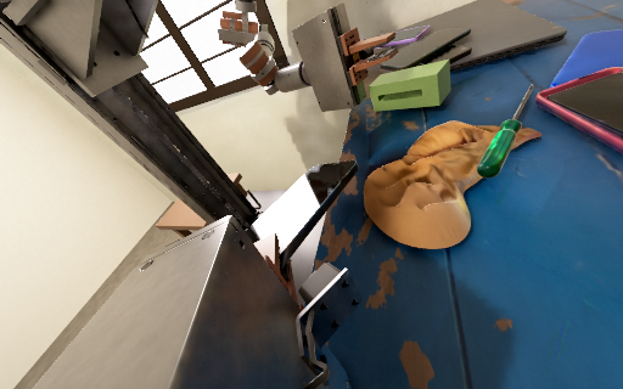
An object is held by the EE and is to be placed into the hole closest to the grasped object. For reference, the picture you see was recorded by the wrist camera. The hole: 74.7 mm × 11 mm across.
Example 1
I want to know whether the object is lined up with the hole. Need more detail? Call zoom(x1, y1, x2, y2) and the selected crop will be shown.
zoom(250, 80, 460, 290)
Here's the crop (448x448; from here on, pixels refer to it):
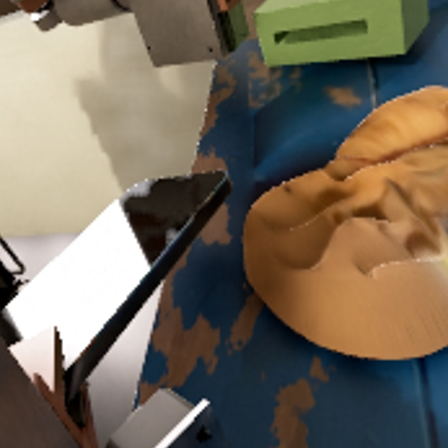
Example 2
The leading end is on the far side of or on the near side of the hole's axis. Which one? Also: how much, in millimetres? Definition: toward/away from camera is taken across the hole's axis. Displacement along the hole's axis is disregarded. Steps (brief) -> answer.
Leading end at (183, 182), hole at (317, 33)
Gap along the axis ≈ 179.3 mm
Pushed straight in, it lands at (317, 33)
Its miss has a component of 0.1 px to the far side
Scale that way ≈ 1.22 px/mm
Offset = 0.1 / 1.22 = 0.1 mm
=> 0.1 mm to the far side
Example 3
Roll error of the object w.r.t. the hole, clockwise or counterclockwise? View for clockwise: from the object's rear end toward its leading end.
counterclockwise
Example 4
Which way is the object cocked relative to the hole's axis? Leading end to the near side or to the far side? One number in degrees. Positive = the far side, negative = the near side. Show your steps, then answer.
If it were straight, the object would be seen about 58° from end-on
It's seen about 43° from end-on
Its rear end leans 58 - 43 = 15° to the near side, so its leading end points to the far side
=> +15
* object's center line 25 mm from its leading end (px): (164, 203)
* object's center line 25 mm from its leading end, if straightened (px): (160, 208)
